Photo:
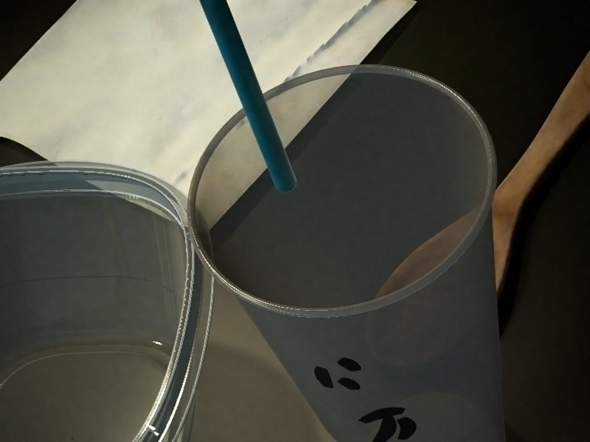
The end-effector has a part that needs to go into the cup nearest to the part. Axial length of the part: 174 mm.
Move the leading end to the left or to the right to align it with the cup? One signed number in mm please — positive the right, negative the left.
+15.3
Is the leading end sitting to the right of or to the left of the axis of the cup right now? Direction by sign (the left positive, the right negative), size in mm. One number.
+15.3
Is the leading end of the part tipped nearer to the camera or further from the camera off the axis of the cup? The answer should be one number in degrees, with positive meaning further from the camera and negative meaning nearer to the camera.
0
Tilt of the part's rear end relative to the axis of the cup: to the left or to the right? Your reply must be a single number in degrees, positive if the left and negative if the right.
0
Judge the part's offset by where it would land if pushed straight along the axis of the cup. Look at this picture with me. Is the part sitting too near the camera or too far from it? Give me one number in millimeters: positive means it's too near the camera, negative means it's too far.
-4.5 mm
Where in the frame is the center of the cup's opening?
(338, 181)
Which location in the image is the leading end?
(286, 185)
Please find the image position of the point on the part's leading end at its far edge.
(284, 177)
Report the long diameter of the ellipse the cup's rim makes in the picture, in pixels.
301 px
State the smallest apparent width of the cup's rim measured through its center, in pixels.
230 px
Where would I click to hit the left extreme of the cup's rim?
(195, 233)
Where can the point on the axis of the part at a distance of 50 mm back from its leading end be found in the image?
(244, 78)
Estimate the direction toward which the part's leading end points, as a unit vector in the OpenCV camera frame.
[0.24, 0.59, 0.77]
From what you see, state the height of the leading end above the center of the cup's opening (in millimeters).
1.4 mm
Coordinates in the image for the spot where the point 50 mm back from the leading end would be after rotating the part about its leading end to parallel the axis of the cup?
(245, 77)
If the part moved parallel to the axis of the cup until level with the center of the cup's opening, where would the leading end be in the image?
(287, 188)
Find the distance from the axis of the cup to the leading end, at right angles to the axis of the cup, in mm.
15.9 mm
